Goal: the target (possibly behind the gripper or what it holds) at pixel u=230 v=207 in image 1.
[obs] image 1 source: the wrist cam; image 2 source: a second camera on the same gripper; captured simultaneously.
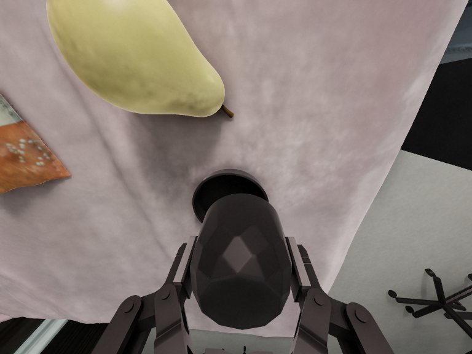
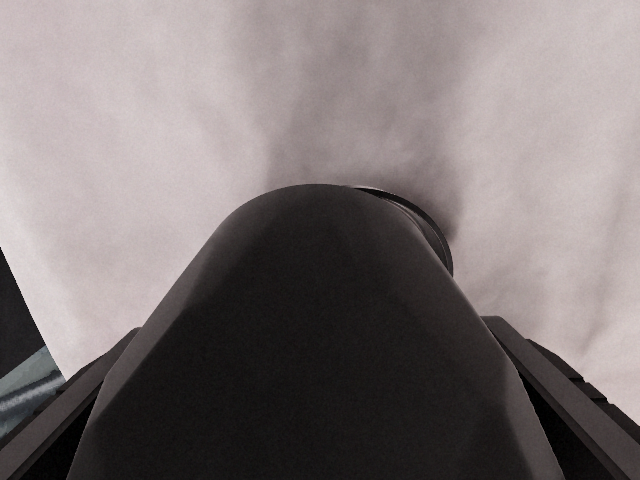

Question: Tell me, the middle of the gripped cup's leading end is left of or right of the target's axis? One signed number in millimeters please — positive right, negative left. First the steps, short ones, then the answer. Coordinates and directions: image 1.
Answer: Leading end at [241, 227], target at [230, 207]
Gap along the axis ≈ 18.6 mm
Pushed straight in, it lands at [242, 214]
Its miss has a component of 12.5 px right
Scale that way ≈ 0.92 px/mm
Offset = 12.5 / 0.92 = 13.6 mm
Answer: 13.6
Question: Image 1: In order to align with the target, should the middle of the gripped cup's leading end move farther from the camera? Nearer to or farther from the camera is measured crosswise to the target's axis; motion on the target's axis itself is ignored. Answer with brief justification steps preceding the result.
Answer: Image 1: leading end at [241, 227], target at [230, 207]
Image 2: leading end at [317, 297], target at [350, 289]
Let g be the gap along the axis, d the offset away from image 1's camera, and s the offset to the right in image 1
s ≈ 13.6 mm
In image 1 it looks 17.3 mm out along the axis: 0.62 g + 0.79 d - 0.05 s = 17.3
In image 2 it looks 0.7 mm out along the axis: 0.56 g - 0.8 d - 0.21 s = 0.7
Solving: g = 18.3 mm, d = 8.4 mm
Answer: no
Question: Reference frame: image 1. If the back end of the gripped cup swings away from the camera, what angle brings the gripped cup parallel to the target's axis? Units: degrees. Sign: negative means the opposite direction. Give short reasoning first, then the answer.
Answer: If it were straight, the gripped cup would be seen about 45° from end-on
It's seen about 39° from end-on
Its back end leans 45 - 39 = 6° closer to the camera, so its leading end points farther from the camera
Answer: 6
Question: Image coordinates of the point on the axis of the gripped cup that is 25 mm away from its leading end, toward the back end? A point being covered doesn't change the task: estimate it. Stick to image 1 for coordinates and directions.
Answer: [241, 247]
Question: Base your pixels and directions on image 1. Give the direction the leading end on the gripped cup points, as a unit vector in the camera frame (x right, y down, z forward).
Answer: [0.05, -0.35, 0.94]
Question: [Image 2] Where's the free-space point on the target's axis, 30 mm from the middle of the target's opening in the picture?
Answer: [360, 345]
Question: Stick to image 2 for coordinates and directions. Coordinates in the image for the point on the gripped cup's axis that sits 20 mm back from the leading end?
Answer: [316, 349]
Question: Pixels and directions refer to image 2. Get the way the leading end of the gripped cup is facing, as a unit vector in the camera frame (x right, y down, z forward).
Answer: [0.01, -0.47, 0.88]
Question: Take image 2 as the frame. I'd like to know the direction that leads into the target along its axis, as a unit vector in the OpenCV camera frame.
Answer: [0.00, -0.38, 0.93]
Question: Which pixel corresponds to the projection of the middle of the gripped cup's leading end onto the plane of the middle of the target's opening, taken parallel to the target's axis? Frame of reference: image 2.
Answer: [318, 269]
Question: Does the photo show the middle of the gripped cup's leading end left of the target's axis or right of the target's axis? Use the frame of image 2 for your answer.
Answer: left
